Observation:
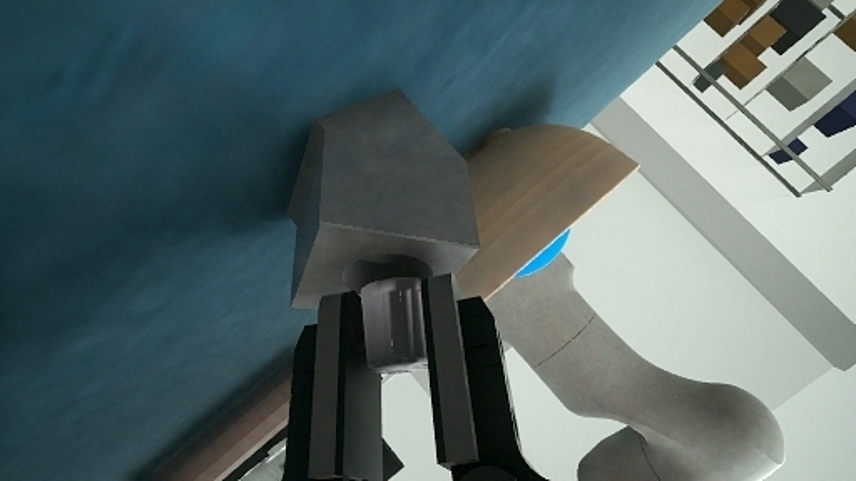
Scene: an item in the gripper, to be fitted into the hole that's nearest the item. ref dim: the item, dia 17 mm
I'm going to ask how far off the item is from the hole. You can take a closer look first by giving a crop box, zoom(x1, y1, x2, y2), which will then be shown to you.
zoom(300, 180, 540, 420)
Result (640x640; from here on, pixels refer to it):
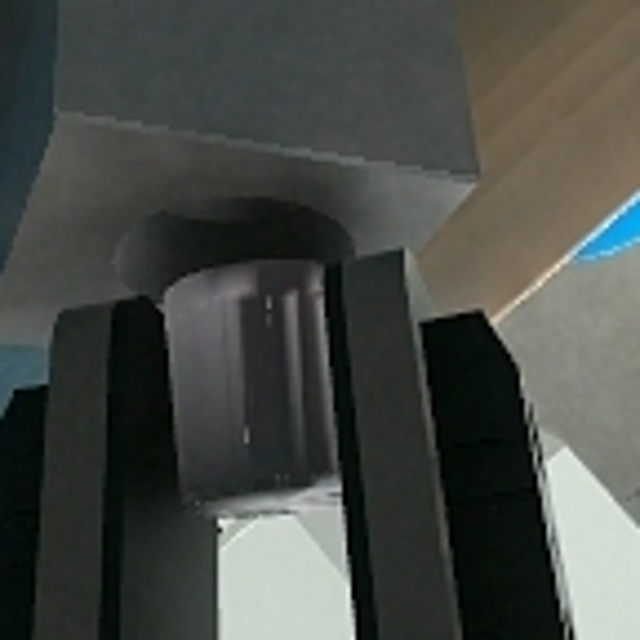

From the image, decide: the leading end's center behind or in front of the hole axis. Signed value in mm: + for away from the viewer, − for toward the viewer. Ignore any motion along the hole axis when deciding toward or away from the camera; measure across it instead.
-3.3

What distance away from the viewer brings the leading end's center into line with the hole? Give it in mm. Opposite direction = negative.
3.3

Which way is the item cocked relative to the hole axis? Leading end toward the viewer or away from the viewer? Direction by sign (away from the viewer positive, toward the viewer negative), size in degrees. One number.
-9.6

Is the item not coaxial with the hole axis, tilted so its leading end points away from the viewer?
No

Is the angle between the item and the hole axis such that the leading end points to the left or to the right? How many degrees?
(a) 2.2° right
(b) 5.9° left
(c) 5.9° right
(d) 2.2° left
d

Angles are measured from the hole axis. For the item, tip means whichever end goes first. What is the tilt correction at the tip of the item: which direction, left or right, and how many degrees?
Right, 2.2°

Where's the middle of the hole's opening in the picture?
[235, 260]

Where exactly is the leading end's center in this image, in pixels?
[260, 293]

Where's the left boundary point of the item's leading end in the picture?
[163, 301]

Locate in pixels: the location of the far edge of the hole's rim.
[238, 315]

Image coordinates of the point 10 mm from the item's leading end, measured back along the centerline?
[269, 406]

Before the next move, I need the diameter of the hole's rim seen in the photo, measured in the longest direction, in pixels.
241

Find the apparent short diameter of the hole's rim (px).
118

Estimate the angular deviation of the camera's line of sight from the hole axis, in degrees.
60.9

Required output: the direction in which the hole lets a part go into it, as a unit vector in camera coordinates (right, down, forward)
[-0.07, -0.83, 0.55]

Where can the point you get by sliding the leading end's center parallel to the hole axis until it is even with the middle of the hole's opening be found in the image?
[258, 241]

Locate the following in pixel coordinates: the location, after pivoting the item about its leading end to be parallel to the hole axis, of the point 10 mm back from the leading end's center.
[265, 400]
